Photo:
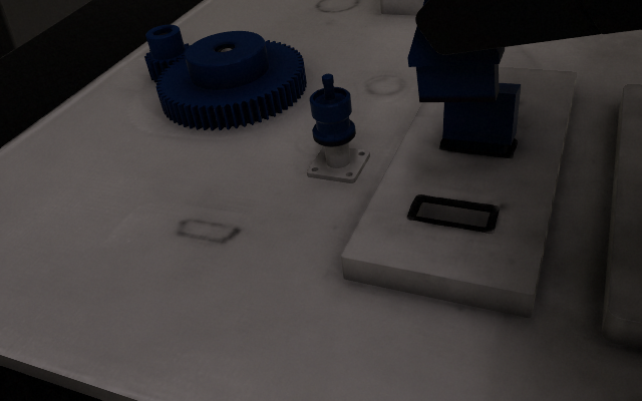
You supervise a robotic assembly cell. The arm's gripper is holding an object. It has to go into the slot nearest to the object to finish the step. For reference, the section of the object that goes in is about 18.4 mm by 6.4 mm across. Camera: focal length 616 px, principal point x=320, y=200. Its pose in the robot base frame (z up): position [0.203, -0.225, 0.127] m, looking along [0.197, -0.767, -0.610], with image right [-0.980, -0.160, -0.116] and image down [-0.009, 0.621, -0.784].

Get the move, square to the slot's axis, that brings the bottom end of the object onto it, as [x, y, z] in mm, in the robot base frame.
[1.0, 2.5, 0.0]
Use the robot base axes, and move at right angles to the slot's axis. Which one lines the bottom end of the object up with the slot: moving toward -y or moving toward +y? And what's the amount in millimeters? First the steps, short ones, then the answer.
Move to the right ≈ -0.9 mm, along [-1.00, 0.02, 0.00]
Move further from the camera ≈ -2.5 mm, along [-0.02, -1.00, 0.00]
y: -0.9 × 0.02 + -2.5 × -1.0 = 2.5 mm
So: 2.5 mm +y
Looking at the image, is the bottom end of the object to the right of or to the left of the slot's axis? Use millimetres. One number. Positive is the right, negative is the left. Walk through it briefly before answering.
Leading end at x=459, y=96, slot at x=452, y=213
Gap along the axis ≈ 35.2 mm
Pushed straight in, it lands at x=456, y=207
Its miss has a component of 3.4 px to the right
Scale that way ≈ 3.65 px/mm
Offset = 3.4 / 3.65 = 0.9 mm
So: +0.9
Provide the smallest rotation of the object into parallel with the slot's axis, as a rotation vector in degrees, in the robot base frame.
[-6, -4, 0]
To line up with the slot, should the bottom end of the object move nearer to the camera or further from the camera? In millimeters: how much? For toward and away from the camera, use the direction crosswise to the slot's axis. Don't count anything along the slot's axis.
2.5 mm nearer
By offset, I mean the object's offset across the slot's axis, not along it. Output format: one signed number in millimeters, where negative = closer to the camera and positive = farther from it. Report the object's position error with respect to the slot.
2.5
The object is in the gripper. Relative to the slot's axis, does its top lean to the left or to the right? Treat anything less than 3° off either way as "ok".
left
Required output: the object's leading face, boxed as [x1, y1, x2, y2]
[419, 90, 499, 102]
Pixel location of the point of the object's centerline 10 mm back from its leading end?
x=456, y=58
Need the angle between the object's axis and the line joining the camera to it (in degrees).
67
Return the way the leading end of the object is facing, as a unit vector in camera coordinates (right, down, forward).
[0.18, 0.84, 0.51]
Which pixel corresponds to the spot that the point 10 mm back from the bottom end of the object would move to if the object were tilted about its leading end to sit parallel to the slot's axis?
x=459, y=59
